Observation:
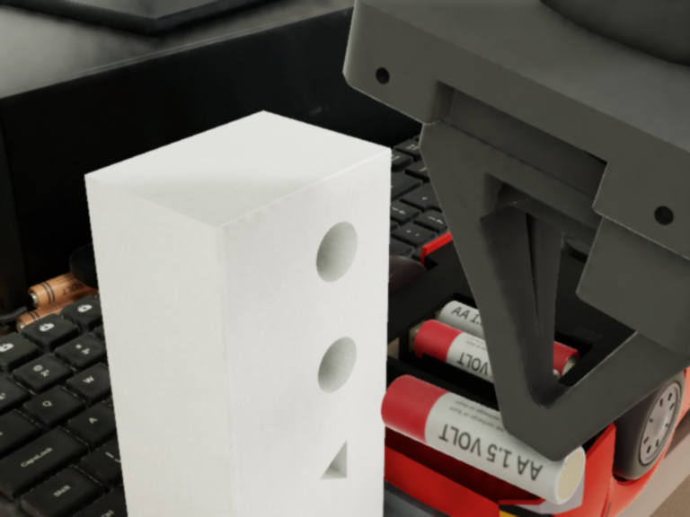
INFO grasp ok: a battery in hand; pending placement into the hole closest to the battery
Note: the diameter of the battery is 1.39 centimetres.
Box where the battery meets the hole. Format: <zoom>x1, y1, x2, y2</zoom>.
<zoom>240, 167, 590, 517</zoom>
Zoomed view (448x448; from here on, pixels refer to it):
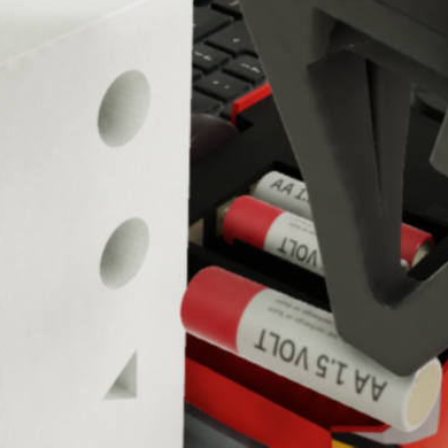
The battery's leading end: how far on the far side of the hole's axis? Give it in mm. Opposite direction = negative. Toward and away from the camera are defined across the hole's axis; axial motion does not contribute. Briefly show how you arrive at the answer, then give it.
Leading end at [195, 296], hole at [125, 253]
Gap along the axis ≈ 19.7 mm
Pushed straight in, it lands at [119, 260]
Its miss has a component of 1.9 px to the near side
Scale that way ≈ 2.66 px/mm
Offset = 1.9 / 2.66 = 0.7 mm
=> -0.7
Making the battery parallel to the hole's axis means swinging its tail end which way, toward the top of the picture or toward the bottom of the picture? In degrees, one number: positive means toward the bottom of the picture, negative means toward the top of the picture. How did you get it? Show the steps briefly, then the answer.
Leading end at [195, 296]
50 mm back along its center line: [423, 395]
If it were straight, that would be at [424, 404]
The difference has a component of 8.4 px toward the top of the picture
At about 5.82 px/mm, that's 8.4 / 5.82 = 1.4 mm
Its tail end leans asin(1.4 / 50) = 2° that way, so its leading end points toward the bottom of the picture
=> +2
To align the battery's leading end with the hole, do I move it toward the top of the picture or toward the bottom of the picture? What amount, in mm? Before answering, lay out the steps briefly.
Leading end at [195, 296], hole at [125, 253]
Gap along the axis ≈ 19.7 mm
Pushed straight in, it lands at [119, 260]
Its miss has a component of 8.6 px toward the bottom of the picture
Scale that way ≈ 4.91 px/mm
Offset = 8.6 / 4.91 = 1.8 mm
=> Up, 1.8 mm
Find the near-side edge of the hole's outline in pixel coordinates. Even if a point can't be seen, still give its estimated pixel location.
[105, 244]
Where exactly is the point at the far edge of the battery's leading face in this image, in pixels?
[211, 303]
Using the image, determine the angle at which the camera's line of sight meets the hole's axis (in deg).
57°
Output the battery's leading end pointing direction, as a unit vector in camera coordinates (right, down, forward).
[-0.76, -0.26, 0.60]
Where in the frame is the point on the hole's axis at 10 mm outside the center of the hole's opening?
[162, 271]
